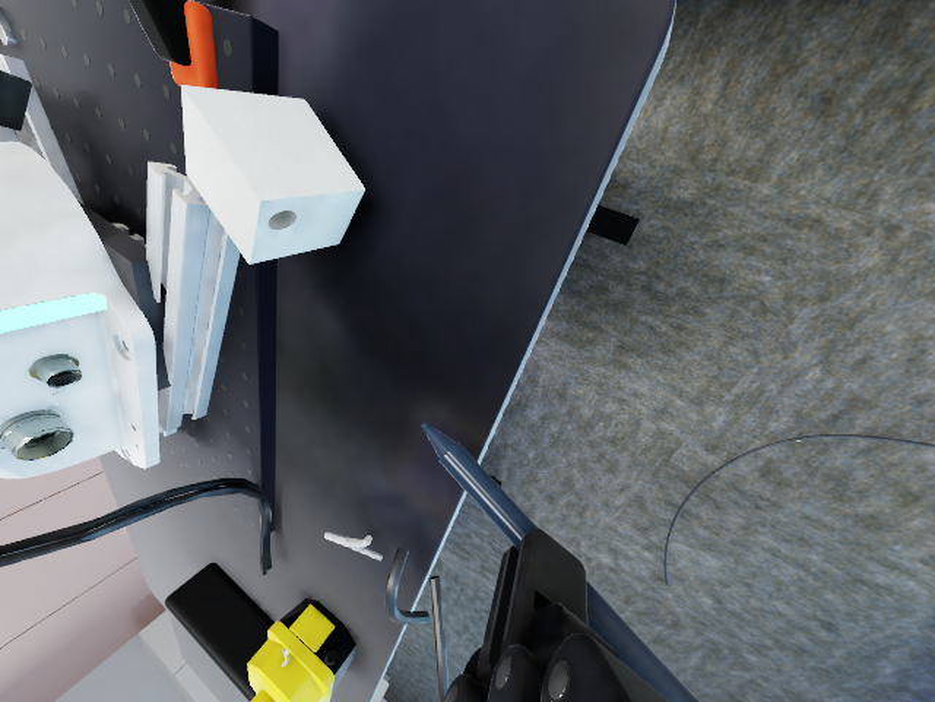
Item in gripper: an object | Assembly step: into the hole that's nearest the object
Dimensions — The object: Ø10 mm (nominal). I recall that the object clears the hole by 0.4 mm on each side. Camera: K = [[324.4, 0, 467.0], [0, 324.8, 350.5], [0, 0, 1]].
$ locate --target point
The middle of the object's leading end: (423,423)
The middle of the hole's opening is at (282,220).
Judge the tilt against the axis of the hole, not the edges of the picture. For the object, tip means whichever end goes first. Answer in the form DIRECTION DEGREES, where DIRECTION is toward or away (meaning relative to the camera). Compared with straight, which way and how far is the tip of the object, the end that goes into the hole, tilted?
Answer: away 18

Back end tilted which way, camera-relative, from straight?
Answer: Toward the camera.

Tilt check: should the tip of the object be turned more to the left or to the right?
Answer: right
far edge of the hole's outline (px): (287,227)
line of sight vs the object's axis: 80°
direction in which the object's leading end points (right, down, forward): [-0.70, -0.67, 0.24]

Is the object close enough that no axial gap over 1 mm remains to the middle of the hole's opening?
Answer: no
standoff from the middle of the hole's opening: 93.5 mm
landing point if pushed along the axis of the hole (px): (283,220)
